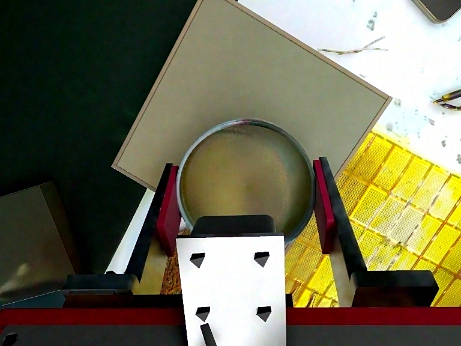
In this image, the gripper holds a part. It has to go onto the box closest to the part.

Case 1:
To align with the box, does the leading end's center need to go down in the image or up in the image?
Up
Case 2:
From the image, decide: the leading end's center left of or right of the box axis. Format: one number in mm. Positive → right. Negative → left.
2.5
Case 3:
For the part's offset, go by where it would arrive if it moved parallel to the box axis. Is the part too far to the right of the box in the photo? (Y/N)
Y
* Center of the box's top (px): (245, 134)
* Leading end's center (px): (247, 179)
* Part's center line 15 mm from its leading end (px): (246, 185)
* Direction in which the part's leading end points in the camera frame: [0.08, -0.21, 0.97]
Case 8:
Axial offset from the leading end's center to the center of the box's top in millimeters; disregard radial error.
Can't tell exactly from nearly end-on: roughly 14 to 38 mm. A side view would settle it.
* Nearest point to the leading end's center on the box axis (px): (243, 138)
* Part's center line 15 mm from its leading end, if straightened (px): (246, 185)
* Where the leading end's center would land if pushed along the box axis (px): (248, 168)
